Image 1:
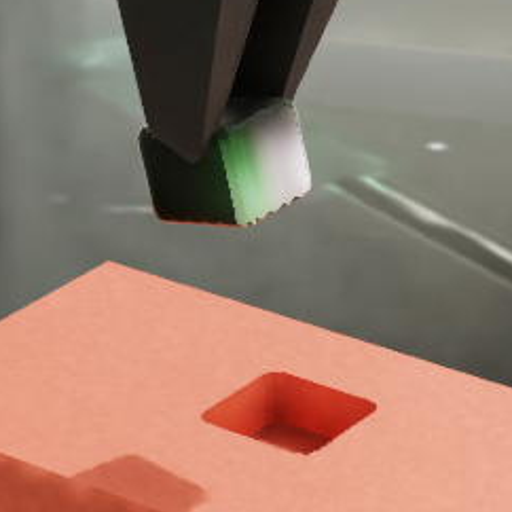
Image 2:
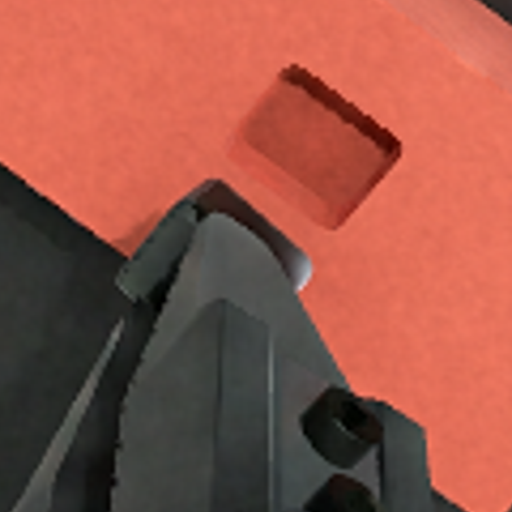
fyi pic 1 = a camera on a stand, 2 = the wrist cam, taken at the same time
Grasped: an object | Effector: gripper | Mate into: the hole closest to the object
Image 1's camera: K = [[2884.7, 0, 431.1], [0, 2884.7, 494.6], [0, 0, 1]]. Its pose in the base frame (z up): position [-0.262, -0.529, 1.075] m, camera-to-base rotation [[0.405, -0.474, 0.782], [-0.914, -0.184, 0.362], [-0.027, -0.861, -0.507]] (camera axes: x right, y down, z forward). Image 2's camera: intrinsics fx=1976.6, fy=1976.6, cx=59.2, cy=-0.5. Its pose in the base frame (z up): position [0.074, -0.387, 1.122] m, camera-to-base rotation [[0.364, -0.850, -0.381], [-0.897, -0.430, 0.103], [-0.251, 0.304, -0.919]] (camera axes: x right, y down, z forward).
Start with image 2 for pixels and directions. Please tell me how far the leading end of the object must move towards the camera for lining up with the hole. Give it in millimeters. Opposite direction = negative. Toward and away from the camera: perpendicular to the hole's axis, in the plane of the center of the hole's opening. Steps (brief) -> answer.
Image 2: leading end at (234, 256), hole at (312, 148)
Image 1: leading end at (235, 209), hole at (289, 411)
Let g be the gap along the axis, d the offset away from image 2's camera, and s the offset to the right in image 2
s ≈ -3.6 mm
In image 2 it looks 12.7 mm out along the axis: 0.4 g + 0.92 d + 0.02 s = 12.7
In image 1 it looks 21.8 mm out along the axis: 0.88 g - 0.44 d - 0.19 s = 21.8
Solving: g = 25.4 mm, d = 2.8 mm
Final answer: 2.8
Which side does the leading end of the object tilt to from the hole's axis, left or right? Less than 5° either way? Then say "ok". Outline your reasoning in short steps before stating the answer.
Leading end at (234, 256)
10 mm back along its center line: (200, 287)
If it were straight, that would be at (216, 301)
The difference has a component of 20.0 px left
At about 10.67 px/mm, that's 20.0 / 10.67 = 1.9 mm
Its tail end leans asin(1.9 / 10) = 11° that way, so its leading end points right
Final answer: right
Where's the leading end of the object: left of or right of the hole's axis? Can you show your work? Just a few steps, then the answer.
Leading end at (234, 256), hole at (312, 148)
Gap along the axis ≈ 25.5 mm
Pushed straight in, it lands at (273, 159)
Its miss has a component of 32.6 px left
Scale that way ≈ 9.14 px/mm
Offset = 32.6 / 9.14 = 3.6 mm
Final answer: left
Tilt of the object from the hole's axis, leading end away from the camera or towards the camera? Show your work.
Leading end at (234, 256)
10 mm back along its center line: (200, 287)
If it were straight, that would be at (216, 301)
The difference has a component of 6.2 px towards the camera
At about 9.38 px/mm, that's 6.2 / 9.38 = 0.7 mm
Its tail end leans asin(0.7 / 10) = 4° that way, so its leading end points away from the camera
Final answer: away
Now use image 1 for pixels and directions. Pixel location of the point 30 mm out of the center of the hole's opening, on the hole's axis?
(274, 164)
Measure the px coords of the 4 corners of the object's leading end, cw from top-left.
(151, 226), (222, 187), (319, 192), (249, 232)
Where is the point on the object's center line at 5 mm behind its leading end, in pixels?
(225, 165)
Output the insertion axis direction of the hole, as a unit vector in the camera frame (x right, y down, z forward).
[0.03, 0.86, 0.51]
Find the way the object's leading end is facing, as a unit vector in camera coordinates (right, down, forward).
[0.18, 0.90, 0.39]
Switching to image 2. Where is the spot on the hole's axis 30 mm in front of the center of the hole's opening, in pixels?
(270, 265)
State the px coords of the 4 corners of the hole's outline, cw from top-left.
(291, 58), (410, 146), (332, 236), (217, 150)
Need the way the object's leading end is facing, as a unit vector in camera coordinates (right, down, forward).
[0.40, -0.17, 0.90]
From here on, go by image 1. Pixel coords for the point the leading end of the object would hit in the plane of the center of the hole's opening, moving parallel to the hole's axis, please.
(249, 419)
